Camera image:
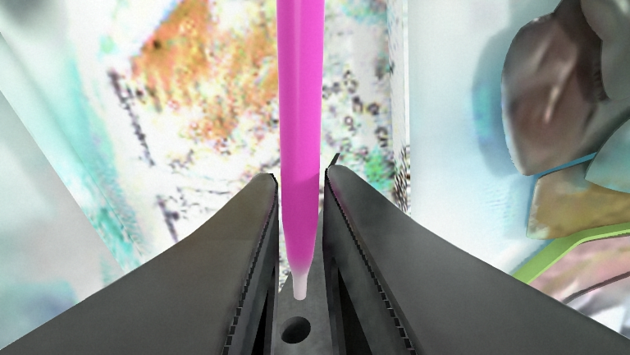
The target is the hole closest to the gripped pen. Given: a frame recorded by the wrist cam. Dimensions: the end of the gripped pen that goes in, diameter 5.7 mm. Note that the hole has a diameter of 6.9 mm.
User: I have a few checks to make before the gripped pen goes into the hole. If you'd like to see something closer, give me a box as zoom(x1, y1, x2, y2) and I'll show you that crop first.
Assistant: zoom(210, 175, 390, 355)
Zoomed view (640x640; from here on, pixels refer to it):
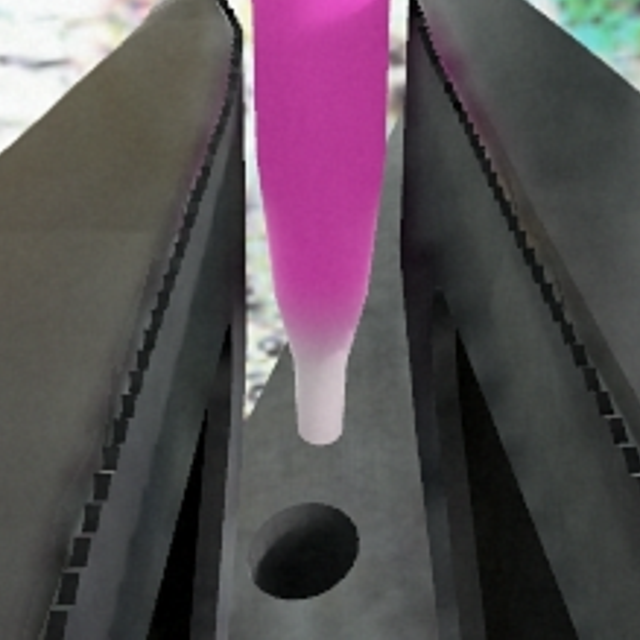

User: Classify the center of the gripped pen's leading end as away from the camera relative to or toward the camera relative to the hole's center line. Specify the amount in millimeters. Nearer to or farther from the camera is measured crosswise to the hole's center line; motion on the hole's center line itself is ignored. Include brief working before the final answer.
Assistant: Leading end at [320, 427], hole at [302, 550]
Gap along the axis ≈ 3.1 mm
Pushed straight in, it lands at [329, 460]
Its miss has a component of 75.5 px away from the camera
Scale that way ≈ 12.63 px/mm
Offset = 75.5 / 12.63 = 6.0 mm
=> away, 6.0 mm

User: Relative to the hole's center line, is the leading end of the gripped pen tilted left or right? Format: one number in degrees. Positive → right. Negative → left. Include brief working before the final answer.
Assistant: Leading end at [320, 427]
30 mm back along its center line: [321, 31]
If it were straight, that would be at [205, 40]
The difference has a component of 112.4 px right
At about 19.05 px/mm, that's 112.4 / 19.05 = 5.9 mm
Its tail end leans asin(5.9 / 30) = 11° that way, so its leading end points left
=> -11

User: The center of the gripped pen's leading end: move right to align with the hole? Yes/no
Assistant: no

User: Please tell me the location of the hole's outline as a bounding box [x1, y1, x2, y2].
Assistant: [246, 502, 359, 600]

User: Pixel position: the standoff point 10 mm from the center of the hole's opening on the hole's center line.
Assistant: [266, 438]

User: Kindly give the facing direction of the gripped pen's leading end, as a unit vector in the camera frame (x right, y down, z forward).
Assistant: [-0.02, 0.84, 0.54]

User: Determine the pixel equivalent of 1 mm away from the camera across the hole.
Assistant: 13.4
